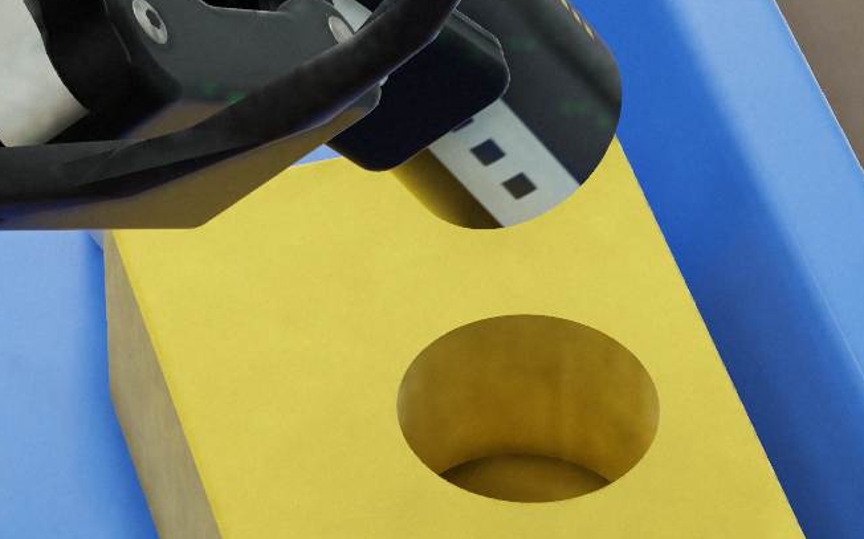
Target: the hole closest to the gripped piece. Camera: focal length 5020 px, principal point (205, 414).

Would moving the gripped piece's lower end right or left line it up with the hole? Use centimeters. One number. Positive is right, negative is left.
0.3
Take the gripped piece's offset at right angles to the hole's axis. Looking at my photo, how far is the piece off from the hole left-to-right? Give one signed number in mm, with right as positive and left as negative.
-3 mm
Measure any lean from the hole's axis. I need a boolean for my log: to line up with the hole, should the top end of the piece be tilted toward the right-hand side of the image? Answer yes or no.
yes
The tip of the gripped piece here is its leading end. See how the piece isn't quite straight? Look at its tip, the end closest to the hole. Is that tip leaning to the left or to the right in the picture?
Right
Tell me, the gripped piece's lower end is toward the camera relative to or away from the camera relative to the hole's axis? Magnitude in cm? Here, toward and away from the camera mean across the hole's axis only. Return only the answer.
1.0 cm away
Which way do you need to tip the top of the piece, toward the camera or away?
away
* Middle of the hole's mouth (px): (528, 406)
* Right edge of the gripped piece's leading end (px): (625, 101)
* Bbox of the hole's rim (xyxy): [396, 314, 659, 503]
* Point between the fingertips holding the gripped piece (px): (403, 6)
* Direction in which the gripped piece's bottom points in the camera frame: [0.47, 0.42, 0.78]
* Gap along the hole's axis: 4.0 cm
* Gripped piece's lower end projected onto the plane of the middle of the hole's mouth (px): (505, 351)
